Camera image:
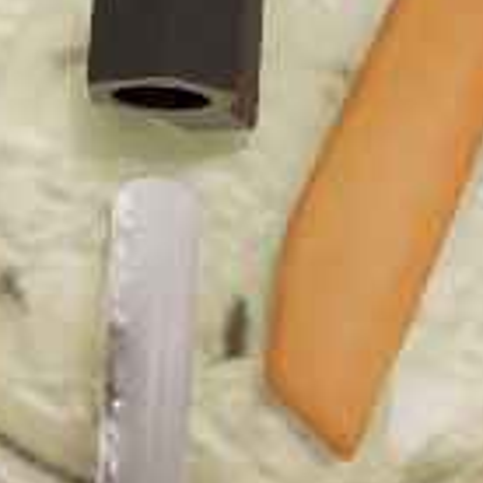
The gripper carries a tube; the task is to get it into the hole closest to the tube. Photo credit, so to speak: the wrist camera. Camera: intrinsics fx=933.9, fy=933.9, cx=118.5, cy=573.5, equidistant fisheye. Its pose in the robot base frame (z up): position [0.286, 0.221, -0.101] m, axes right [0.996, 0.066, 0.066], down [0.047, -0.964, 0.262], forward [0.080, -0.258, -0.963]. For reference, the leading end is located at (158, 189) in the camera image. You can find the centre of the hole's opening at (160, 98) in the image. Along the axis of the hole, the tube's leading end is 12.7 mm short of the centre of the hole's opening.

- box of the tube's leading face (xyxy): [117, 174, 199, 202]
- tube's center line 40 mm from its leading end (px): (143, 454)
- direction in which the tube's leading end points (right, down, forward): [0.06, -1.00, -0.06]
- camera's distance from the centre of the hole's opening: 13.9 cm
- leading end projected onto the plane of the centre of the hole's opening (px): (164, 107)
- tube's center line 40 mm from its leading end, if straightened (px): (140, 452)
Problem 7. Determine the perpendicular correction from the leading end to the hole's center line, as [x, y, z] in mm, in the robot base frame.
[-1.1, 0.0, 5.7]
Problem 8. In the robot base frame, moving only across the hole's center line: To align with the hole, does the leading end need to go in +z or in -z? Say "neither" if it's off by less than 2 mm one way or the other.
+z
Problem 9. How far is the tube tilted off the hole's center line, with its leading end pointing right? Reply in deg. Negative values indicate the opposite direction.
-0.7
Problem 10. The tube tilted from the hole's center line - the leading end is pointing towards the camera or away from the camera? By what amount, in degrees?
away, 11.3 degrees
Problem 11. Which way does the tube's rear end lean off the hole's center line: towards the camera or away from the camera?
towards
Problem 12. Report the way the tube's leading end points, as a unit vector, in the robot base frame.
[0.01, 0.98, -0.20]
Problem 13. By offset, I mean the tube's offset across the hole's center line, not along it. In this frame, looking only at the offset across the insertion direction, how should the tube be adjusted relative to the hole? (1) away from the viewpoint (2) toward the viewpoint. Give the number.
2
